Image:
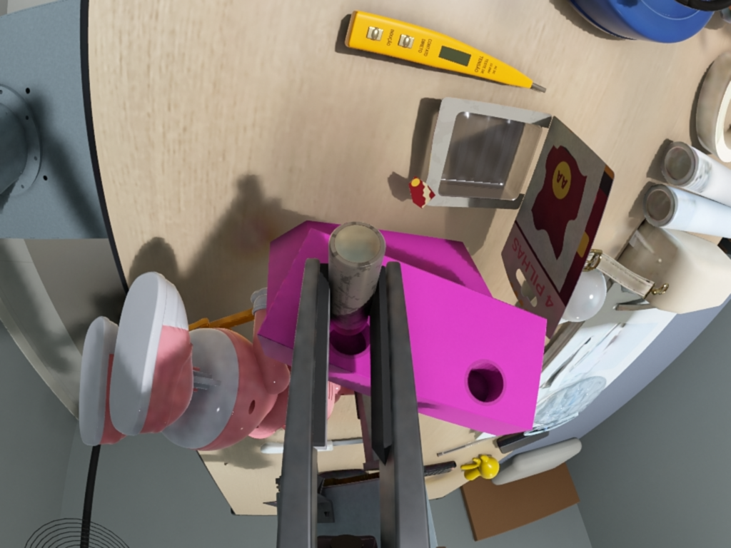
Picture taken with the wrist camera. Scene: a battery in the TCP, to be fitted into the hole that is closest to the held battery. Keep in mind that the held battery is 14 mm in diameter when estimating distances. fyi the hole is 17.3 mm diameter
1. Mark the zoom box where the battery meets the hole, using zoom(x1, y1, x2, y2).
zoom(280, 240, 420, 380)
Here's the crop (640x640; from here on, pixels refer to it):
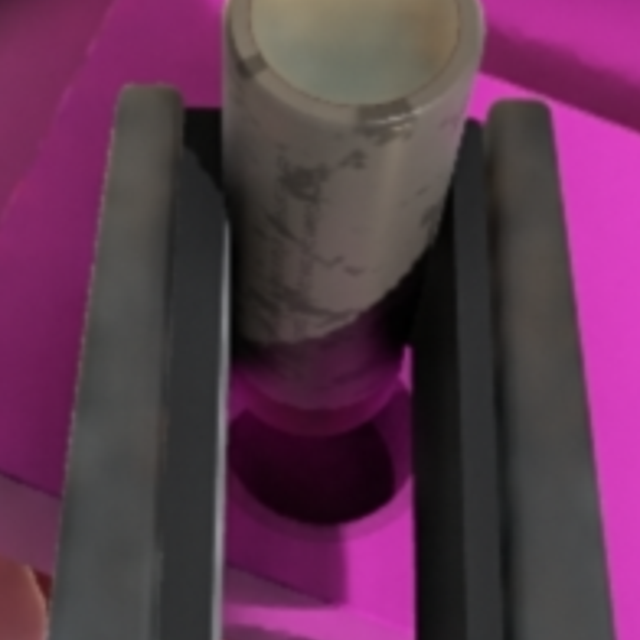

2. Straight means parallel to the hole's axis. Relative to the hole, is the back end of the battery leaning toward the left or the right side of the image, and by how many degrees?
Toward the left side, 4 degrees

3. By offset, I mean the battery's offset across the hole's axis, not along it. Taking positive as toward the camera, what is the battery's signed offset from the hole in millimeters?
-1 mm

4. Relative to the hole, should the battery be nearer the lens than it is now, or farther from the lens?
Nearer
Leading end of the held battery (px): [312, 361]
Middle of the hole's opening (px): [321, 429]
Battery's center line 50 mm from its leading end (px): [354, 17]
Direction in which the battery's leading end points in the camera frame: [-0.09, 0.48, 0.87]
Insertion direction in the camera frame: [-0.16, 0.47, 0.87]
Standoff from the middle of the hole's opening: 12 mm
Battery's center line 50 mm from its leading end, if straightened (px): [423, 29]
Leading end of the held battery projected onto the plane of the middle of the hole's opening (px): [296, 408]
